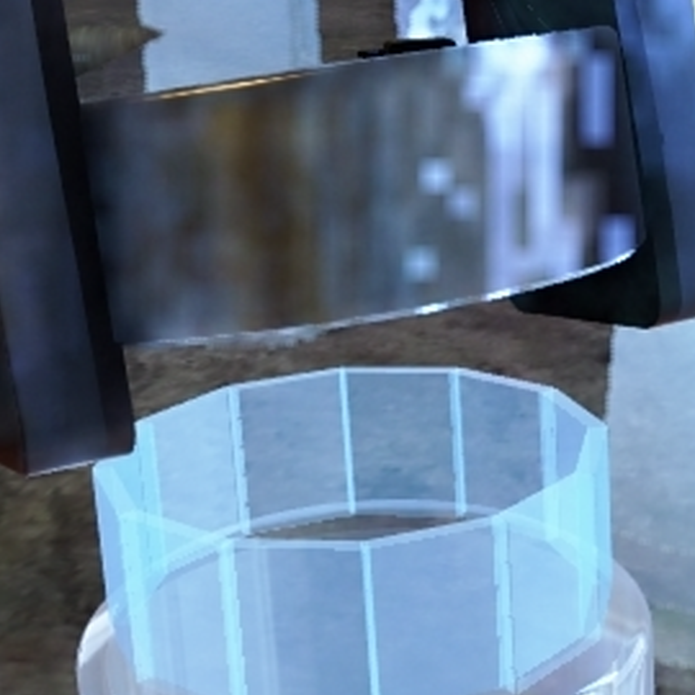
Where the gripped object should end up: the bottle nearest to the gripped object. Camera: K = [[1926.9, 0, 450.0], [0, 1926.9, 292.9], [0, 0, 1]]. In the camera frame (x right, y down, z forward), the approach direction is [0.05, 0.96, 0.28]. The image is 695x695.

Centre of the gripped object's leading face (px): (344, 287)
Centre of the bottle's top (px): (352, 446)
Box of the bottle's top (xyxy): [96, 366, 606, 550]
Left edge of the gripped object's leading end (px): (41, 334)
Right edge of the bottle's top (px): (604, 427)
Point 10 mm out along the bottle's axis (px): (342, 314)
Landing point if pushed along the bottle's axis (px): (355, 446)
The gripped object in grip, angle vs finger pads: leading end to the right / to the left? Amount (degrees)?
0 degrees
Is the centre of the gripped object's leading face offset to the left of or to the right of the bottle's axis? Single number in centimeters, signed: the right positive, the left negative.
0.0
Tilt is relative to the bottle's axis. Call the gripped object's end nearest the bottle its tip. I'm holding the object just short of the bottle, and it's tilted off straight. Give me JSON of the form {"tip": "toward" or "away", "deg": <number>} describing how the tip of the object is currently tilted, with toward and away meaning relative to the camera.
{"tip": "toward", "deg": 9}
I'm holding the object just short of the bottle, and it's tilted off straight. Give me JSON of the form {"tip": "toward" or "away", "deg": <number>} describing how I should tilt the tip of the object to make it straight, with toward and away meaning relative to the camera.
{"tip": "away", "deg": 9}
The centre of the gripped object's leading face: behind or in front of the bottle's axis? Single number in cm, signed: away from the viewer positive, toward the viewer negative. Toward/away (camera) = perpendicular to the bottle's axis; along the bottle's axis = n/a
0.0
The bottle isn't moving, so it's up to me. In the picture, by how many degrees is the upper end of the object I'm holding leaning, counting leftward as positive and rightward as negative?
5°
